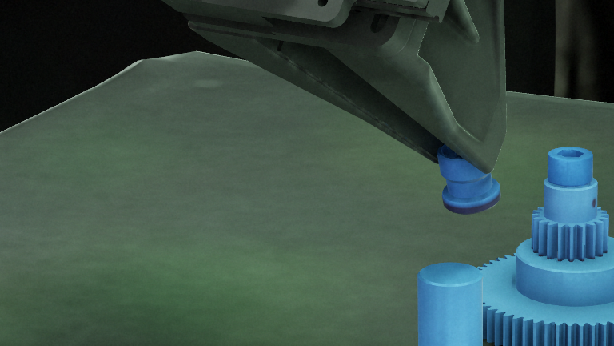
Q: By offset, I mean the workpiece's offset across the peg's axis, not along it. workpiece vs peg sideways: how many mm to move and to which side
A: 5.4 mm, left

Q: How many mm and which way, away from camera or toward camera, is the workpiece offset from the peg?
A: 6.8 mm away from the camera.

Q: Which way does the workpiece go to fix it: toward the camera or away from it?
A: Toward the camera, 6.8 mm.

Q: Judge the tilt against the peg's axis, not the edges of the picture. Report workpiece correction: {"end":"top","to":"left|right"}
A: {"end":"top","to":"right"}

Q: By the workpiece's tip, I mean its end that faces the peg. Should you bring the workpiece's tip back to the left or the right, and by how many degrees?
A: The left, 8°

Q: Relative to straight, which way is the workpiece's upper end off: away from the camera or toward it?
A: Its upper end is off toward the camera.

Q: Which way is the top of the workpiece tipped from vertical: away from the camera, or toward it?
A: toward

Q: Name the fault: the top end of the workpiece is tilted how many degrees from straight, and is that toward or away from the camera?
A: 10 degrees toward the camera
